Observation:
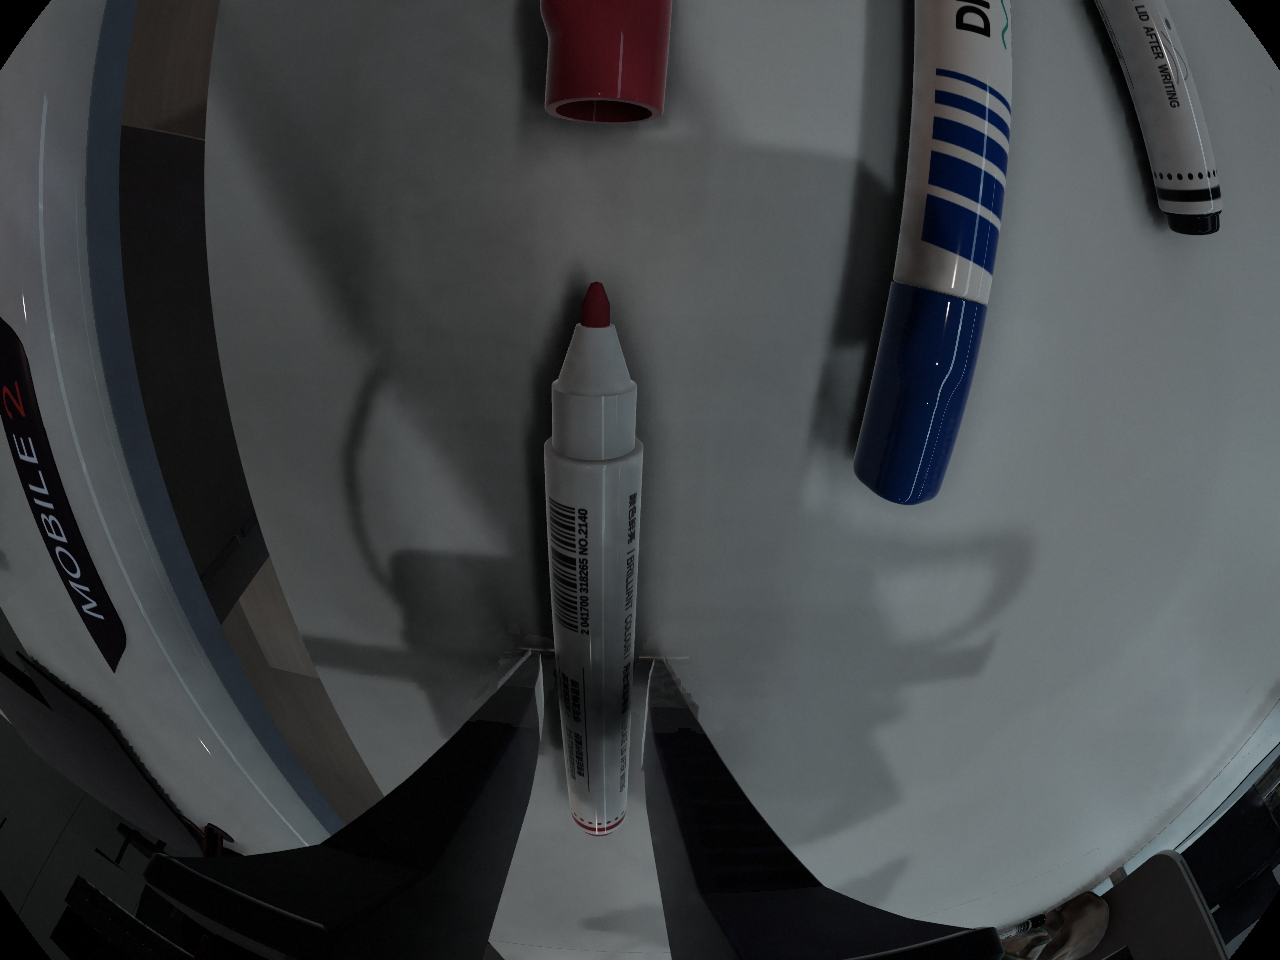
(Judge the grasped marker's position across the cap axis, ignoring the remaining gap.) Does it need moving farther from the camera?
No.
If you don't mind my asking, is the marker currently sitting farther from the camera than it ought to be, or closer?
farther
